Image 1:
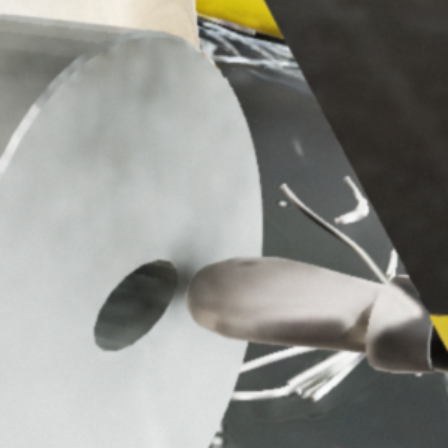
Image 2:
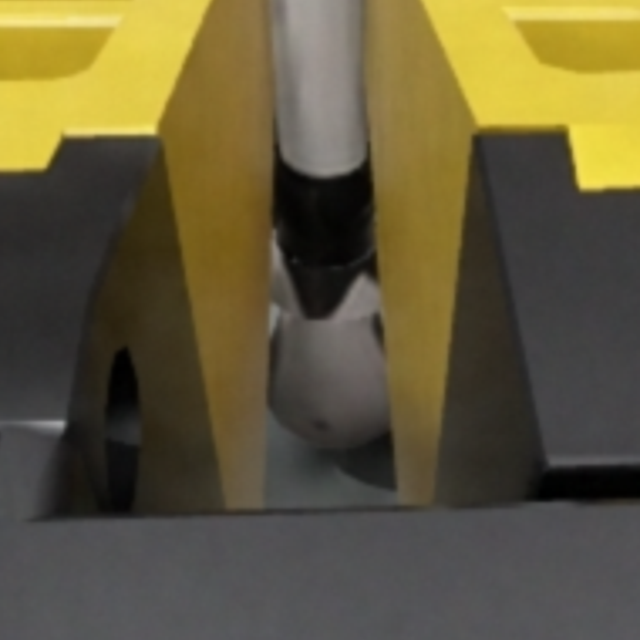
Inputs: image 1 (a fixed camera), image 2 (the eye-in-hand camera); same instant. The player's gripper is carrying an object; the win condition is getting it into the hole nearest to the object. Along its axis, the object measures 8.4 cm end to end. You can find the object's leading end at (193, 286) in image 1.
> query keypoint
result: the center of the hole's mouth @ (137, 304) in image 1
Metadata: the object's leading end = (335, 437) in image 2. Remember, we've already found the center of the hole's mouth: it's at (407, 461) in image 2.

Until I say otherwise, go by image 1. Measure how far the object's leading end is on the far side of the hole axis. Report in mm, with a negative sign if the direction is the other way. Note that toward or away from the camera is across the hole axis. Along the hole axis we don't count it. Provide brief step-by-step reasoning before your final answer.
Image 1: leading end at (193, 286), hole at (137, 304)
Image 2: leading end at (335, 437), hole at (407, 461)
Let g be the gap along the axis, d the offset away from image 1's camera, and s the offset downward in image 1
s ≈ -3.8 mm
In image 1 it looks 6.5 mm out along the axis: 0.85 g + 0.52 d + 0.01 s = 6.5
In image 2 it looks -9.3 mm across the axis (right is positive): -0.86 d + 0.5 s = -9.3
Solving: g = 2.4 mm, d = 8.6 mm
Final answer: 8.6
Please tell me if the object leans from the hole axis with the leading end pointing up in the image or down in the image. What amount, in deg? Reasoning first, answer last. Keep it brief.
Leading end at (193, 286)
30 mm back along its center line: (409, 326)
If it were straight, that would be at (408, 331)
The difference has a component of 4.6 px up in the image
At about 8.34 px/mm, that's 4.6 / 8.34 = 0.6 mm
Its tail end leans asin(0.6 / 30) = 1° that way, so its leading end points down in the image
Final answer: Down, 1°
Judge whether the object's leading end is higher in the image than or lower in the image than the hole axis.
Higher
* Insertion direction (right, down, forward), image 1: [-0.89, -0.19, 0.41]
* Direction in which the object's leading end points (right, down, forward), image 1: [-0.90, -0.17, 0.41]
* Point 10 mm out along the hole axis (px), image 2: (410, 411)
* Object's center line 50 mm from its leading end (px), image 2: (327, 108)
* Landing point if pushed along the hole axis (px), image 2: (335, 449)
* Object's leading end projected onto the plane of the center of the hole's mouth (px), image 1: (177, 282)
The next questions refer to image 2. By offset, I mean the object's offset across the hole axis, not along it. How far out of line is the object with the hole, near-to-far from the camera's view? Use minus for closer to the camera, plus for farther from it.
+1.5 mm
